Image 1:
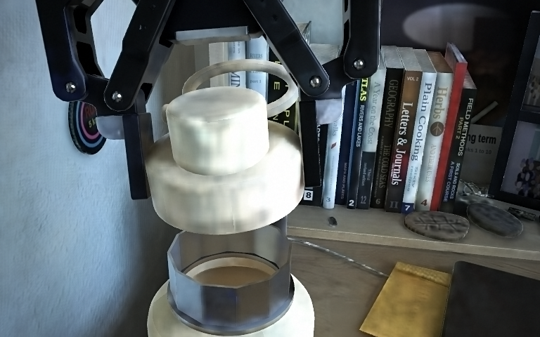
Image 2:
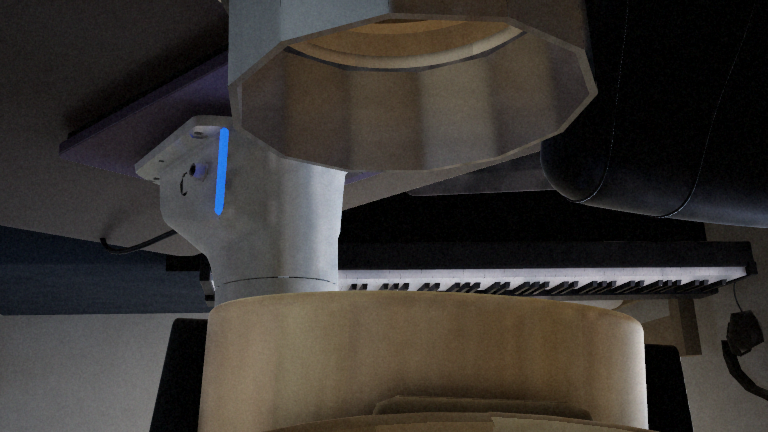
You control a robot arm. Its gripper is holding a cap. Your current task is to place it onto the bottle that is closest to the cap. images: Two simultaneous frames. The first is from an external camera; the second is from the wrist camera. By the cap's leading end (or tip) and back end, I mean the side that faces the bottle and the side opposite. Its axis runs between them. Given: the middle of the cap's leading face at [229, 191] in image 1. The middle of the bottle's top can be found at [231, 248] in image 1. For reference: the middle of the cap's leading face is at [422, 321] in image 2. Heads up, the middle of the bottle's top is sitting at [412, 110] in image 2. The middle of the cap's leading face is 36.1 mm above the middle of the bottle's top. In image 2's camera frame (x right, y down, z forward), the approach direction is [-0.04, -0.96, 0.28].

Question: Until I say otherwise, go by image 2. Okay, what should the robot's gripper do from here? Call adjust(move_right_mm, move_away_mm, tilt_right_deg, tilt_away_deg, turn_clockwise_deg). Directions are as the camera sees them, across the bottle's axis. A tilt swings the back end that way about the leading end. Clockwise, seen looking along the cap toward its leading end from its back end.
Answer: adjust(0.3, -5.8, 5, -2, 0)
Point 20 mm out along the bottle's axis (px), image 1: [230, 214]
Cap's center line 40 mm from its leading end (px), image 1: [220, 112]
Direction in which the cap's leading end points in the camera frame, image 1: [0.06, 0.88, 0.47]
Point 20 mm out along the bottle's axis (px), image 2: [418, 220]
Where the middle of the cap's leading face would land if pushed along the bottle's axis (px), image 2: [410, 123]
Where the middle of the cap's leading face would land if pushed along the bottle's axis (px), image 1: [230, 255]

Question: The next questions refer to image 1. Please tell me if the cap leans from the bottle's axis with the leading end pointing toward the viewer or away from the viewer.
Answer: Away
